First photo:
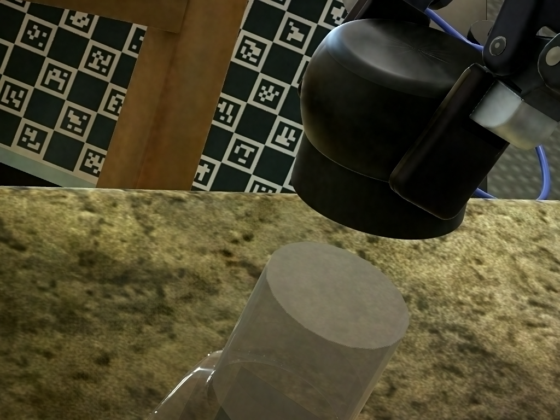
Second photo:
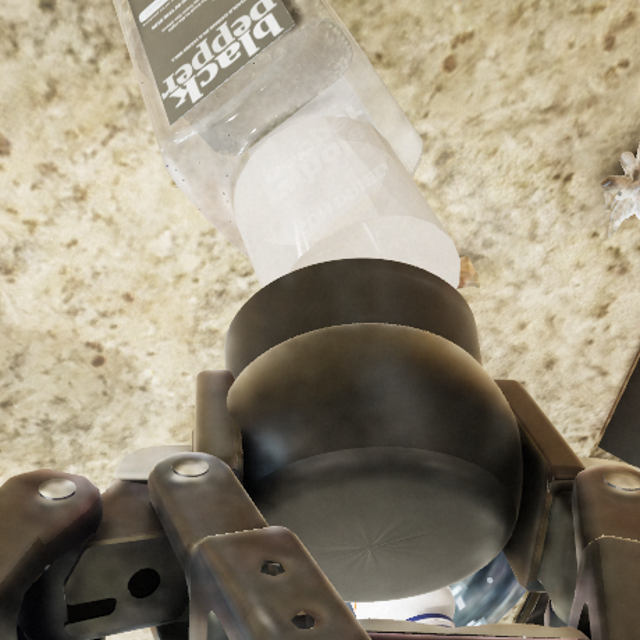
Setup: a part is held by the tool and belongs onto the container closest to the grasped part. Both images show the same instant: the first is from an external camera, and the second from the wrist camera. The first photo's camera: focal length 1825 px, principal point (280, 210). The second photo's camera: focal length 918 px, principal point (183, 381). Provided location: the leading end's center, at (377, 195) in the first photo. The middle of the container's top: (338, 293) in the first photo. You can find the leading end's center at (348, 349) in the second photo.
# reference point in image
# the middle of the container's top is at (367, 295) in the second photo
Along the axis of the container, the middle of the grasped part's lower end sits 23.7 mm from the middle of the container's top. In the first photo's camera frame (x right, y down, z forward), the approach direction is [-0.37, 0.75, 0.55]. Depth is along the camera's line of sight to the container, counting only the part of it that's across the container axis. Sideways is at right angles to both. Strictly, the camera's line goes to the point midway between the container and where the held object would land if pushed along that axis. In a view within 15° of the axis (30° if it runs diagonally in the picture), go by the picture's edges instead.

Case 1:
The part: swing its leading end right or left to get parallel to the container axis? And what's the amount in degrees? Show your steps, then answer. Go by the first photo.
Leading end at (377, 195)
30 mm back along its center line: (403, 95)
If it were straight, that would be at (423, 109)
The difference has a component of 23.9 px left
At about 3.84 px/mm, that's 23.9 / 3.84 = 6.2 mm
Its tail end leans asin(6.2 / 30) = 12° that way, so its leading end points right
=> 12° left

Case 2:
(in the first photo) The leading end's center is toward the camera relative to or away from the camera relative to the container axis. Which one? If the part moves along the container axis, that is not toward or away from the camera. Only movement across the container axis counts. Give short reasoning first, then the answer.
The first photo: leading end at (377, 195), container at (338, 293)
The second photo: leading end at (348, 349), container at (367, 295)
Let g be the gap along the axis, d the offset away from the first photo's camera, and s the offset to the right in the first photo
s ≈ -3.1 mm
In the first photo it looks 28.1 mm out along the axis: 0.82 g + 0.57 d = 28.1
In the second photo it looks 7.4 mm out along the axis: 0.71 g - 0.67 d - 0.23 s = 7.4
Solving: g = 23.7 mm, d = 15.2 mm
=> Away

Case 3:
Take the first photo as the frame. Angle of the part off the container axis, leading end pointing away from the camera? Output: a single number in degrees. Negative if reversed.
-6
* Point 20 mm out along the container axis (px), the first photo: (367, 238)
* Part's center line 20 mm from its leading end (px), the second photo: (357, 432)
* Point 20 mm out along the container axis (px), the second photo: (399, 357)
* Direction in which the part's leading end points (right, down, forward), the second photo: [0.03, -0.76, 0.65]
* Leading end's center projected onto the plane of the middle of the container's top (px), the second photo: (313, 273)
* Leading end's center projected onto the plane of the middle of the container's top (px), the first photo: (343, 260)

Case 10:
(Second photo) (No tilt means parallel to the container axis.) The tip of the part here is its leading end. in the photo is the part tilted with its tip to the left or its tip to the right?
right
